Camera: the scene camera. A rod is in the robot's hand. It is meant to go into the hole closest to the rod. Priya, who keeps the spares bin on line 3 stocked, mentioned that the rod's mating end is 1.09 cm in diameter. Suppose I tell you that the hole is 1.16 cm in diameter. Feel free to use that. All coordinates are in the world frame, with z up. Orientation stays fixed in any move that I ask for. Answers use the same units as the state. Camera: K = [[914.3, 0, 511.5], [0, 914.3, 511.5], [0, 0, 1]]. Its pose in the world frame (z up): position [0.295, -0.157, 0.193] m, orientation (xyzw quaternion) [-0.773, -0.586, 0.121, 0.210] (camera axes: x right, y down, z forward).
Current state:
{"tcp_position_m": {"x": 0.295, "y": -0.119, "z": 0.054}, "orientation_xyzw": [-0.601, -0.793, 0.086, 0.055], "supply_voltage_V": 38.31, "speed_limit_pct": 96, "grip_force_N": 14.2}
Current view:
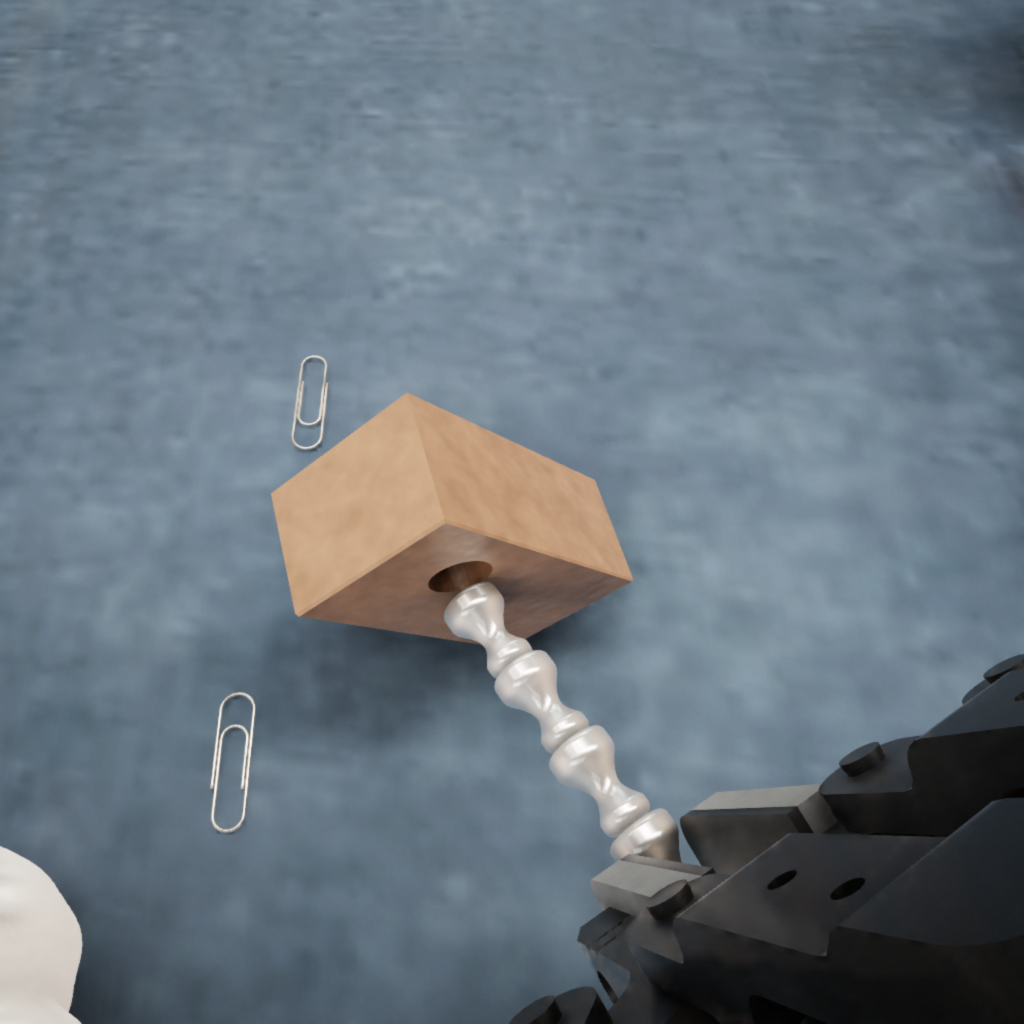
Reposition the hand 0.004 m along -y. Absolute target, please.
{"x": 0.295, "y": -0.123, "z": 0.054}
